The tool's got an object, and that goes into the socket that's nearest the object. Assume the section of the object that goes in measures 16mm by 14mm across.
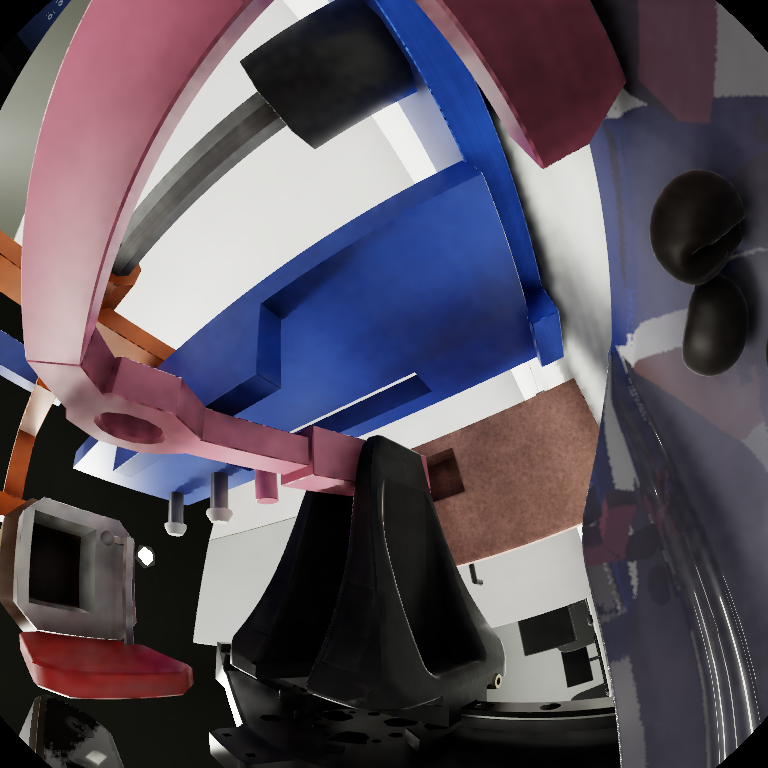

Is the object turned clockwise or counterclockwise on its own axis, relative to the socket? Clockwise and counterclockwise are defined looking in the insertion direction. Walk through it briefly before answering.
Across its leading end, its midline runs from (409, 461) to (413, 497)
Matched to the socket, that would run from (407, 462) to (415, 496)
So it's rolled about 7° clockwise
Answer: Clockwise
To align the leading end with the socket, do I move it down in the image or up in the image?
Up
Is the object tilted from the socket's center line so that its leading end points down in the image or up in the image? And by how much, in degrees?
Up, 10 deg
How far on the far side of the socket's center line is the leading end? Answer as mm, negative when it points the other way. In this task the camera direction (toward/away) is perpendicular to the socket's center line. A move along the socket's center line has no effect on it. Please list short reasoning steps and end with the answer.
Leading end at (411, 479), socket at (434, 477)
Gap along the axis ≈ 15.2 mm
Pushed straight in, it lands at (426, 485)
Its miss has a component of 3.5 px away from the camera
Scale that way ≈ 2.19 px/mm
Offset = 3.5 / 2.19 = 1.6 mm
Answer: 1.6
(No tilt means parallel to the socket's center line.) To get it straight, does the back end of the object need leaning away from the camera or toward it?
Toward the camera
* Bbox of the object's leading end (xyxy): [393, 455, 431, 501]
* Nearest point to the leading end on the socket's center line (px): (420, 470)
